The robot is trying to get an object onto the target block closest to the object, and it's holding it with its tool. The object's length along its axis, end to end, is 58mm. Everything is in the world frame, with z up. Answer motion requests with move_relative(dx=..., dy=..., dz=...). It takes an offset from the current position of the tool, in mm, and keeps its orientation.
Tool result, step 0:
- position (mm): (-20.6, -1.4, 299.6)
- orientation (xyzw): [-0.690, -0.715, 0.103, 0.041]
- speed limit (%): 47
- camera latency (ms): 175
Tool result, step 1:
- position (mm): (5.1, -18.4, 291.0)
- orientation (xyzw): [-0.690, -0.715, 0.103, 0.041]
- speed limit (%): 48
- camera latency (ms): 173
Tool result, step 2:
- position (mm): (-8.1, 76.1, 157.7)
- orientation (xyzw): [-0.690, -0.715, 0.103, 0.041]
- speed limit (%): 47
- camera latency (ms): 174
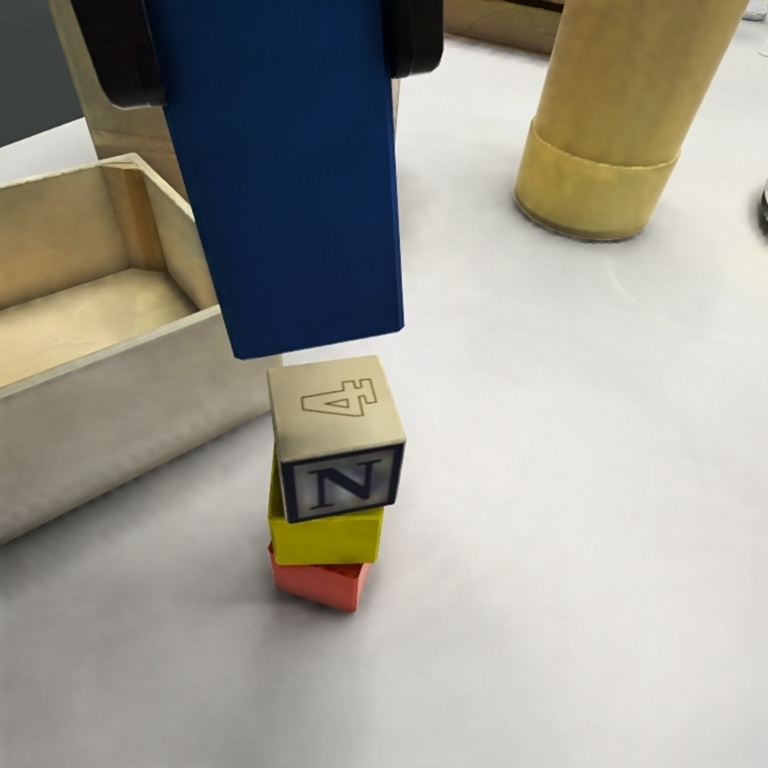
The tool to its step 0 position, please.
move_relative(dx=-12.5, dy=-77.5, dz=141.9)
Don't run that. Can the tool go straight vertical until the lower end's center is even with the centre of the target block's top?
move_relative(dx=0.0, dy=0.0, dz=-32.7)
